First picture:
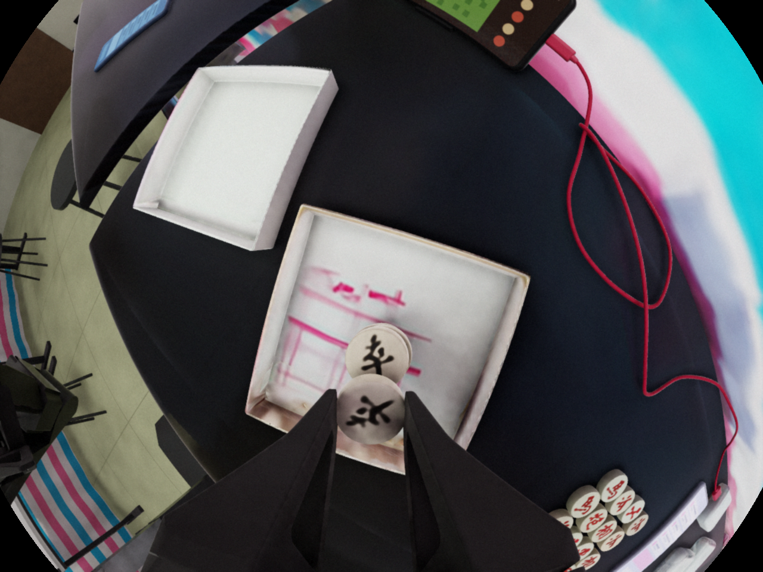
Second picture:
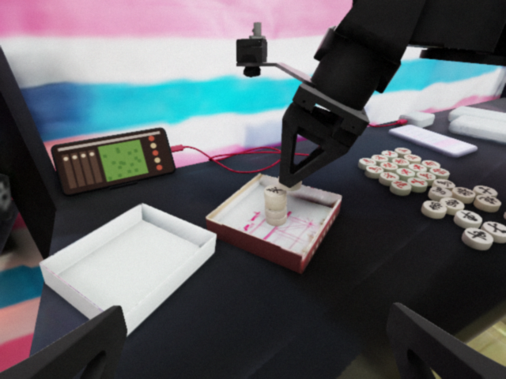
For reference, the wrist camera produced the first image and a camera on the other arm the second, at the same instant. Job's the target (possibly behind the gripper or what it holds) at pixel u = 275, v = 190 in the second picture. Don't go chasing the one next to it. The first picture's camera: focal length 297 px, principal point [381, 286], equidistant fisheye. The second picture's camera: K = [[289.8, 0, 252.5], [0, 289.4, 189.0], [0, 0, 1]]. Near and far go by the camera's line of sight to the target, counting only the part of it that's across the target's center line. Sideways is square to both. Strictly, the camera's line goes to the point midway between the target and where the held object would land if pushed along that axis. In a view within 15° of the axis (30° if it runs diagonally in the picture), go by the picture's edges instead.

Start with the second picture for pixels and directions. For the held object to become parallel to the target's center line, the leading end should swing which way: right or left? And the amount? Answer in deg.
1° right
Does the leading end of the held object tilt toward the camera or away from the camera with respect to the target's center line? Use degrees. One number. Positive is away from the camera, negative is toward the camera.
-6
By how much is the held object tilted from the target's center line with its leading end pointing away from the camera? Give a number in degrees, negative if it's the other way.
-6
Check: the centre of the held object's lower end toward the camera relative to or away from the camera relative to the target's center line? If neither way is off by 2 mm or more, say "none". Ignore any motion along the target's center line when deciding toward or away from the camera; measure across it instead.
Toward
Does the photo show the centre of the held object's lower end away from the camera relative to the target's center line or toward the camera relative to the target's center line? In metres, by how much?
0.0033 m toward
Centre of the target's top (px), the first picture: [375, 360]
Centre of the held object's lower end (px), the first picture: [371, 404]
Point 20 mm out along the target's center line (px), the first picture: [369, 374]
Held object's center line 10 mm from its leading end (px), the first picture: [370, 414]
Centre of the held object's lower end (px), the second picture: [289, 186]
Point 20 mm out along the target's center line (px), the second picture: [275, 175]
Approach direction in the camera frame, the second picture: [0.02, 0.85, 0.53]
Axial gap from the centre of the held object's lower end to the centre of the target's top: 0.0079 m
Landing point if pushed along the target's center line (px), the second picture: [289, 192]
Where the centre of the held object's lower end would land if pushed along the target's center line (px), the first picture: [373, 397]
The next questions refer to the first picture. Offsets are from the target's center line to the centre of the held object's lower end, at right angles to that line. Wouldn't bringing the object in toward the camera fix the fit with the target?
Yes
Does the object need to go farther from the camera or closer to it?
Closer to the camera, by 15.5 mm.
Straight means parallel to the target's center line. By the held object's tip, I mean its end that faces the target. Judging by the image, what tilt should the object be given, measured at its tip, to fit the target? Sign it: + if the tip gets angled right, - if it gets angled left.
6°
